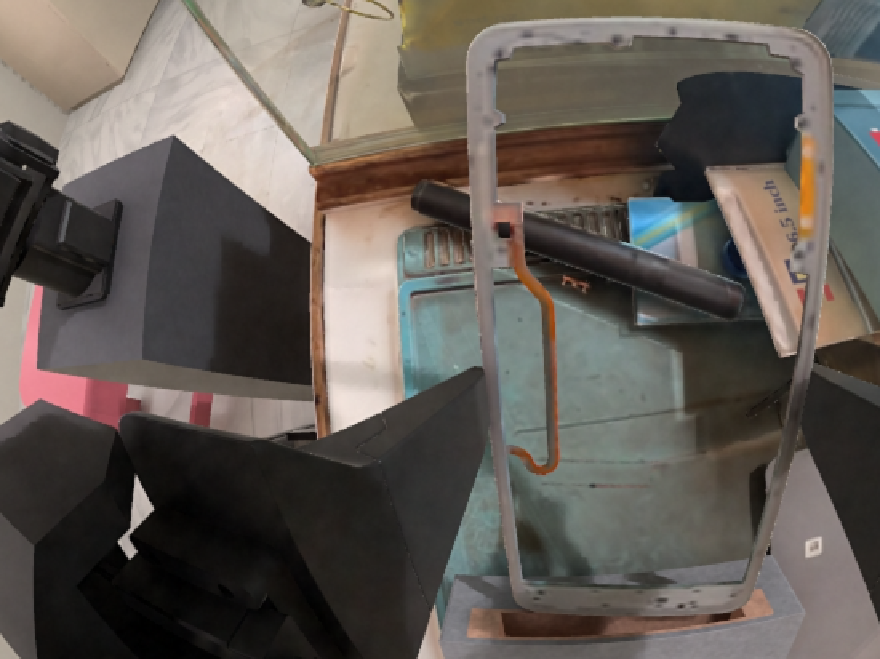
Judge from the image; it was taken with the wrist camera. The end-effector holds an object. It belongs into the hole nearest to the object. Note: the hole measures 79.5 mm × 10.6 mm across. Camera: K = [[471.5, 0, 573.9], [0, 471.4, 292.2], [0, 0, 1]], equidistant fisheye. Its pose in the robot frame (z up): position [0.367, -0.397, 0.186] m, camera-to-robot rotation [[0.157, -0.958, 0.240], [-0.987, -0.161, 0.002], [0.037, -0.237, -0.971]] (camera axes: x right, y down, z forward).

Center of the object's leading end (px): [632, 609]
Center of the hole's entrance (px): [623, 621]
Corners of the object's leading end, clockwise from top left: [528, 598], [734, 598], [737, 612], [525, 611]
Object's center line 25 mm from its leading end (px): [636, 562]
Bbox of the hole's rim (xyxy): [498, 595, 745, 636]
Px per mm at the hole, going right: 3.1
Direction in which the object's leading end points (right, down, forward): [0.02, 0.96, 0.27]
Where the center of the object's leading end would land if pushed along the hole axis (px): [631, 614]
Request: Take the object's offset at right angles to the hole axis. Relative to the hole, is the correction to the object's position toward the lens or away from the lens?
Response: Toward the lens
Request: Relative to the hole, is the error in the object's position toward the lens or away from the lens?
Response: Away from the lens
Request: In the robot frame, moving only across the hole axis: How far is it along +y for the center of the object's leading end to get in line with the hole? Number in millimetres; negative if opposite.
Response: 3
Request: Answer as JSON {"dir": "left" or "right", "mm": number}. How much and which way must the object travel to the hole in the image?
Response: {"dir": "left", "mm": 2}
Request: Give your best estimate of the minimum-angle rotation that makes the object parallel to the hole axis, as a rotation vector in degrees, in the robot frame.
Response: [-1, 5, -1]
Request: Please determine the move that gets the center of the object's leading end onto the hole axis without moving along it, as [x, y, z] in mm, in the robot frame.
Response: [-1.6, 2.7, 2.4]
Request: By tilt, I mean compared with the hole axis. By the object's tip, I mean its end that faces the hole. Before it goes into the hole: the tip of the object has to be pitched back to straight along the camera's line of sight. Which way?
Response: Toward the lens
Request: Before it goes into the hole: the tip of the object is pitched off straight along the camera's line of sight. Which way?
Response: Away from the lens
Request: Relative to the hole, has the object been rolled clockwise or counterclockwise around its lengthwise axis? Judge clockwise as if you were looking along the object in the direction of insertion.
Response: Clockwise
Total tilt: 5.2°
